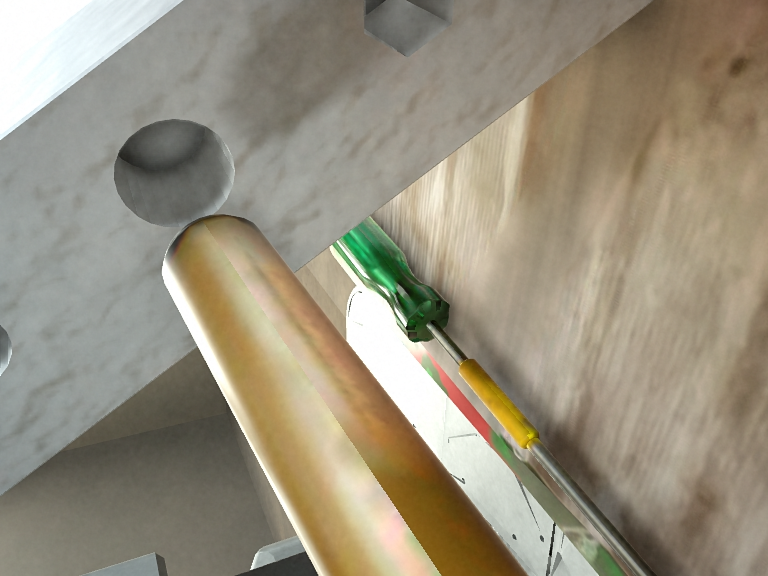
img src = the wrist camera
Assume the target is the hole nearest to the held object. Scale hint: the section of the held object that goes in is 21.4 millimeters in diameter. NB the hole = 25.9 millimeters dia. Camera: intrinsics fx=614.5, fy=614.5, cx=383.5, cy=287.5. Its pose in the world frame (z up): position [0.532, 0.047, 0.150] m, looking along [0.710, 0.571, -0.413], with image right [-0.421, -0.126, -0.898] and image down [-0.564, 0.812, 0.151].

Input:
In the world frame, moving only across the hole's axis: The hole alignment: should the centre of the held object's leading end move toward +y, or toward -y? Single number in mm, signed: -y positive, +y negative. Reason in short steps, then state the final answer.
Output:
Move to the right ≈ -0.3 mm, along [0.00, -0.29, -0.96]
Move away from the viewer ≈ -3.8 mm, along [0.00, 0.96, -0.29]
y: -0.3 × -0.29 + -3.8 × 0.96 = -3.6 mm
=> 3.6
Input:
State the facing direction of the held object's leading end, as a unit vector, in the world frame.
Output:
[0.98, -0.13, 0.16]
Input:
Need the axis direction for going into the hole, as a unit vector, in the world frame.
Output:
[1.00, 0.00, 0.00]
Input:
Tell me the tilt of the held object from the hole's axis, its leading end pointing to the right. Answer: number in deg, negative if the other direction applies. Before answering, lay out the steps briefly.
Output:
Leading end at (209,250)
50 mm back along its center line: (336,449)
If it were straight, that would be at (289,438)
The difference has a component of 40.5 px to the right
At about 7.04 px/mm, that's 40.5 / 7.04 = 5.8 mm
Its rear end leans asin(5.8 / 50) = 7° that way, so its leading end points to the left
=> -7
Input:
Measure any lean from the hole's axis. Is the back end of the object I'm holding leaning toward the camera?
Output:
No.
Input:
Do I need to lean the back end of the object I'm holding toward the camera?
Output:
Yes.
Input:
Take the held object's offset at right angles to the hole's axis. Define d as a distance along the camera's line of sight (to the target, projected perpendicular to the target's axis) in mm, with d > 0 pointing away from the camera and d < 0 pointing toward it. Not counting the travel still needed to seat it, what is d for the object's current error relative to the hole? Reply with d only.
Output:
3.8
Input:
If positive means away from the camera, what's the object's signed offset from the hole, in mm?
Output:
+3.8 mm
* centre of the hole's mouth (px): (176,176)
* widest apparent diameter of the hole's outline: 121 px
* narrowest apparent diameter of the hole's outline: 108 px
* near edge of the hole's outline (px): (154,122)
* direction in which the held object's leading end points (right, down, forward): [-0.54, -0.63, 0.55]
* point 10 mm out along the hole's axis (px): (185,196)
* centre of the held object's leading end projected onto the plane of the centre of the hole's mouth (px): (184,189)
